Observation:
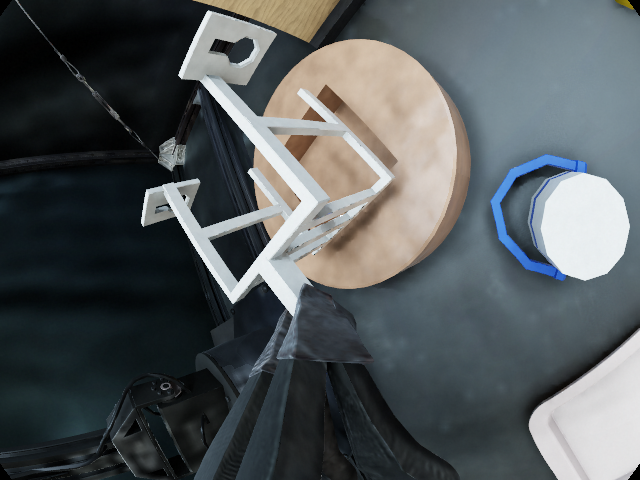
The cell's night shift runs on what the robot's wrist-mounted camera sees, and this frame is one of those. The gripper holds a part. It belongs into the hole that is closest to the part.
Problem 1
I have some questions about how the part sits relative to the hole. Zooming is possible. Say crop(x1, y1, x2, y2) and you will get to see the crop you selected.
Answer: crop(100, 20, 490, 410)
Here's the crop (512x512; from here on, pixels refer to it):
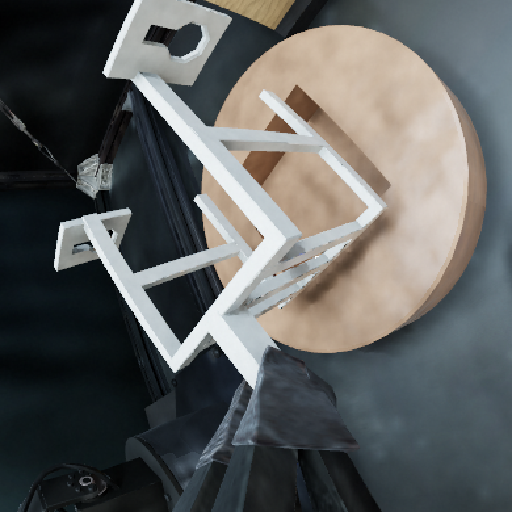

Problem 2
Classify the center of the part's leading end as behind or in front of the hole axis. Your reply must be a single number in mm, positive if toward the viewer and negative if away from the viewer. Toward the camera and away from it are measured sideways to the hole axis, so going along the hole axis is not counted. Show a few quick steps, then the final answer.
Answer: Leading end at (280, 200), hole at (294, 183)
Gap along the axis ≈ 17.0 mm
Pushed straight in, it lands at (305, 202)
Its miss has a component of 12.6 px toward the viewer
Scale that way ≈ 1.54 px/mm
Offset = 12.6 / 1.54 = 8.2 mm
So: +8.2

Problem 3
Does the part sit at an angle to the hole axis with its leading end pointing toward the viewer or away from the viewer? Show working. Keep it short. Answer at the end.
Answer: If it were straight, the part would be seen about 45° from end-on
It's seen about 35° from end-on
Its rear end leans 45 - 35 = 10° toward the viewer, so its leading end points away from the viewer
So: away

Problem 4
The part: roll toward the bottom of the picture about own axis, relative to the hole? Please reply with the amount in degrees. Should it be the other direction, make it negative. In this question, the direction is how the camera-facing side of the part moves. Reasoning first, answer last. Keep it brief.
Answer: Across its leading end, its midline runs from (234, 148) to (333, 261)
Matched to the hole, that would run from (233, 149) to (333, 260)
So it's rolled about 1° toward the bottom of the picture
So: +1

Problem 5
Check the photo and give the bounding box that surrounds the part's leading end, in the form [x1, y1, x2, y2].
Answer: [203, 91, 389, 304]

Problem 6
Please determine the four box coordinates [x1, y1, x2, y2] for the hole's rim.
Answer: [229, 83, 392, 288]

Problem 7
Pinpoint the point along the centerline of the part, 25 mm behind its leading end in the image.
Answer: (244, 206)

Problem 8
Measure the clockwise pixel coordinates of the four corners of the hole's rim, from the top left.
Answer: (296, 83), (392, 185), (292, 288), (229, 185)

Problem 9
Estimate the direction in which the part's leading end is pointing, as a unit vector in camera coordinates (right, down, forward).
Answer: [0.54, -0.30, 0.79]

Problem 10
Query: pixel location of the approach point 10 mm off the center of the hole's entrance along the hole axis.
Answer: (280, 181)

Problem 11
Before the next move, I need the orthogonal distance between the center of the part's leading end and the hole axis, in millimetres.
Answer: 11.9 mm
